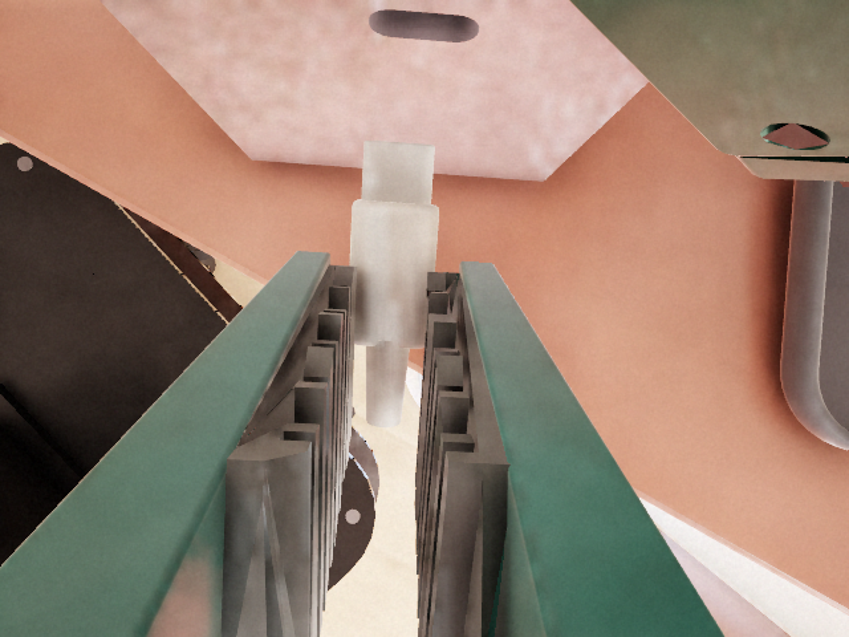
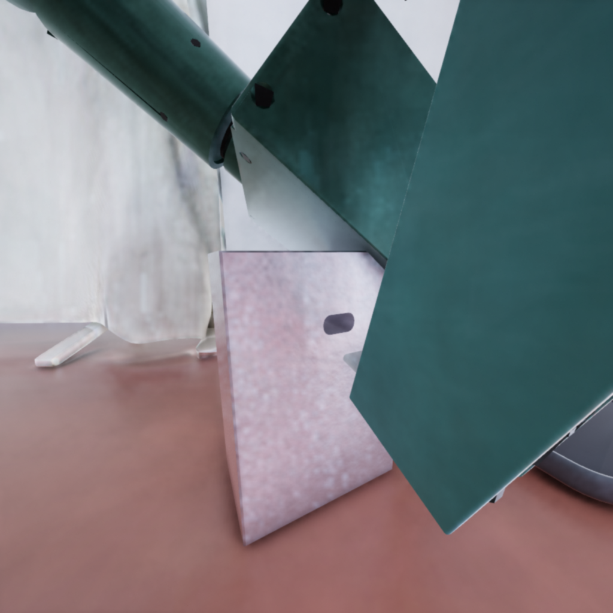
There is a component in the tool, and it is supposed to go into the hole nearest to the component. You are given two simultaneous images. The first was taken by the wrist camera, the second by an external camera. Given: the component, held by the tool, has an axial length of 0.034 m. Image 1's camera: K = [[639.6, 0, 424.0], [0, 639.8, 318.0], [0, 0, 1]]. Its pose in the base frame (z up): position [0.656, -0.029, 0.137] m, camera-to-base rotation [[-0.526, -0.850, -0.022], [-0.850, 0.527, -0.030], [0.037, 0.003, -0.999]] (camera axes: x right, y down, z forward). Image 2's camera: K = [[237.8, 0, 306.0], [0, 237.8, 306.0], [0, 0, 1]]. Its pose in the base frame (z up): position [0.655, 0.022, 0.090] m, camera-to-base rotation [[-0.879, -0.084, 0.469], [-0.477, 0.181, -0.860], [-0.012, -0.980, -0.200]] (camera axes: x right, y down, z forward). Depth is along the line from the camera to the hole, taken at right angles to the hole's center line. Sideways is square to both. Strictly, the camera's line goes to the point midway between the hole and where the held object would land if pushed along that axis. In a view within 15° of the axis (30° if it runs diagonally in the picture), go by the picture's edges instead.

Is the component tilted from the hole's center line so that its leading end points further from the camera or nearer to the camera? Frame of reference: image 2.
Nearer
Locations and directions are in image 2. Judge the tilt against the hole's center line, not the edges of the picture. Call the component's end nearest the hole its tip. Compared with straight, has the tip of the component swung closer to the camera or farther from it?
closer
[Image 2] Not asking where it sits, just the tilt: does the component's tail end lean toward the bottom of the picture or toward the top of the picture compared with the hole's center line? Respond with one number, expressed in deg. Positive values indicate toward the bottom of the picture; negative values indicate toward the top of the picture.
10
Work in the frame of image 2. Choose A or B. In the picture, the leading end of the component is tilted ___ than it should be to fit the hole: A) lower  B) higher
B
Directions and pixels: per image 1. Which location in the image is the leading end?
[399, 142]
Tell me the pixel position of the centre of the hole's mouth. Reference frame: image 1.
[423, 26]
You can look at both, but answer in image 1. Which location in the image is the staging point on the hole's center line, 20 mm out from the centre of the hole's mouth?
[411, 214]
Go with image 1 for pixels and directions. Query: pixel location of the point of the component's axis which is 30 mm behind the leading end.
[385, 389]
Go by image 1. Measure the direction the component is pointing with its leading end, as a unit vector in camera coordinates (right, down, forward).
[0.07, -0.98, -0.21]
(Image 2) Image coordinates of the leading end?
[354, 355]
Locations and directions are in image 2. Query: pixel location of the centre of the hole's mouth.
[339, 323]
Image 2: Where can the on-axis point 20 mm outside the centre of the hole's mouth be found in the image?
[385, 343]
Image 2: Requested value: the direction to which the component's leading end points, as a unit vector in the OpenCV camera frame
[-0.43, -0.38, 0.82]
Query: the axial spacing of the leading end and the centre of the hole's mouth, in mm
10.8 mm
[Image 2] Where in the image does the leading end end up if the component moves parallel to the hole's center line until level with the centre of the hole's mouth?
[334, 343]
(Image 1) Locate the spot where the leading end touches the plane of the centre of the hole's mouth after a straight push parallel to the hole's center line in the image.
[405, 49]
